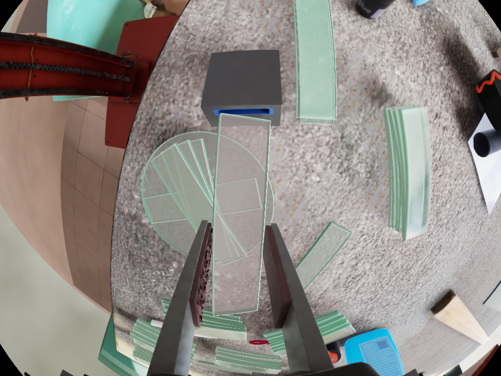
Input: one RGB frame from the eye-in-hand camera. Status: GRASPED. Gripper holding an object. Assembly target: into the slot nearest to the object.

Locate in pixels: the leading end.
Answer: (245, 117)
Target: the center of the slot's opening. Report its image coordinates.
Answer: (243, 111)
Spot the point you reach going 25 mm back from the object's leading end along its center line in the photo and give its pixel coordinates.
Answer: (242, 160)
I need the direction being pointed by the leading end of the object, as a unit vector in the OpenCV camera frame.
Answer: [0.06, -1.00, -0.04]
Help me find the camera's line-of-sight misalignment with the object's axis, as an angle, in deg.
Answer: 73 degrees
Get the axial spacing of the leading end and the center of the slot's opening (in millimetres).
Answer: 5.1 mm
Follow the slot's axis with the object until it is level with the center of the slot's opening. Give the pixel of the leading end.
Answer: (245, 109)
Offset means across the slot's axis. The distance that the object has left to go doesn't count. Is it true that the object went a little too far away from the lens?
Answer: No
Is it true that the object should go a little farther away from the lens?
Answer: Yes
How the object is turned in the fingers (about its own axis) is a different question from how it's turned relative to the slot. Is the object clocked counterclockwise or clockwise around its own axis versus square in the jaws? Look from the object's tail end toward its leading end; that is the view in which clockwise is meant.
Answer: Clockwise
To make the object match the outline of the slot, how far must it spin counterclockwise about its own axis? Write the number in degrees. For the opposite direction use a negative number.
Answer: 24
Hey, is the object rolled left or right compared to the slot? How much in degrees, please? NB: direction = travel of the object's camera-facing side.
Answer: Right, 24 degrees
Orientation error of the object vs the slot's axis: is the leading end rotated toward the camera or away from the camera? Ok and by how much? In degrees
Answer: Toward, 14 degrees
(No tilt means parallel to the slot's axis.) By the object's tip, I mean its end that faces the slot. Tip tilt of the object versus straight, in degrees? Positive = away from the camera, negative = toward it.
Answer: -14°
